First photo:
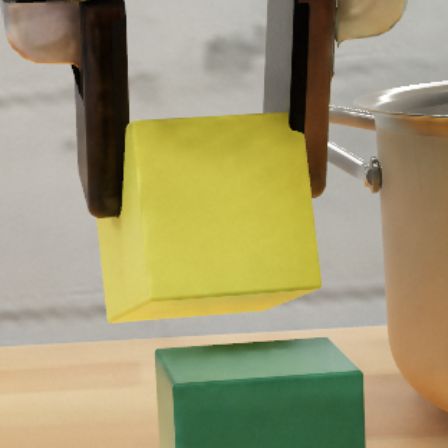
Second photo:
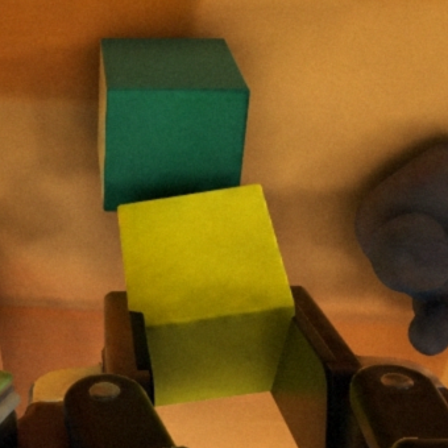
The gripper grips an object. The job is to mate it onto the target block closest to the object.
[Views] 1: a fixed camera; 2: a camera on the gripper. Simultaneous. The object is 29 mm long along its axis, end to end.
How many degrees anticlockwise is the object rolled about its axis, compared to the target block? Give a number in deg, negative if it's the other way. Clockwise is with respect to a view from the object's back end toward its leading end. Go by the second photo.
11.2

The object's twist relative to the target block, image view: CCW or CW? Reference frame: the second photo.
CCW

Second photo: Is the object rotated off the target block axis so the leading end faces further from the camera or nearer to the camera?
Nearer

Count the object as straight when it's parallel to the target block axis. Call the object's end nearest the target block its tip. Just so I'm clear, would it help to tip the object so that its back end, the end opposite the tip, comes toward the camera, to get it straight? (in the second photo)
Yes

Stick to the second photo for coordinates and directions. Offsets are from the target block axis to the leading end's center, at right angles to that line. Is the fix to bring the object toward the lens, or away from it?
Toward the lens, 17.6 mm.

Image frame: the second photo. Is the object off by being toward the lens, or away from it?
Away from the lens, 17.6 mm.

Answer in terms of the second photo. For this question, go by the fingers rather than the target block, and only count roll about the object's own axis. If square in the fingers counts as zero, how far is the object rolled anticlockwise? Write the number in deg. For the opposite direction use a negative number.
10.4
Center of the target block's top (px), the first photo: [254, 358]
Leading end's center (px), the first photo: [211, 306]
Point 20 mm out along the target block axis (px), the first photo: [249, 233]
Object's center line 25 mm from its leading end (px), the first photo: [195, 158]
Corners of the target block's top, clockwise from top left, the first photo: [152, 347], [329, 335], [365, 370], [171, 384]
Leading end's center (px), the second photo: [194, 237]
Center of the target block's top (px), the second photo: [174, 153]
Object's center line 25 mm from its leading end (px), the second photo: [213, 340]
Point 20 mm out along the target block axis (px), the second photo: [188, 205]
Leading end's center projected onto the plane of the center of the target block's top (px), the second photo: [190, 222]
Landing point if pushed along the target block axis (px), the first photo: [213, 341]

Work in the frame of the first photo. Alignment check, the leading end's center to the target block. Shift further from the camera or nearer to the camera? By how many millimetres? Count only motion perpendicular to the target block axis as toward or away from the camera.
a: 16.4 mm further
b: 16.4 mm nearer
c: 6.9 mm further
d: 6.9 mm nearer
b

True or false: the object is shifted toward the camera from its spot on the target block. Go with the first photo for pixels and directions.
False

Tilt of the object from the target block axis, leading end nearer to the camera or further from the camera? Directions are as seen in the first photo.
Nearer
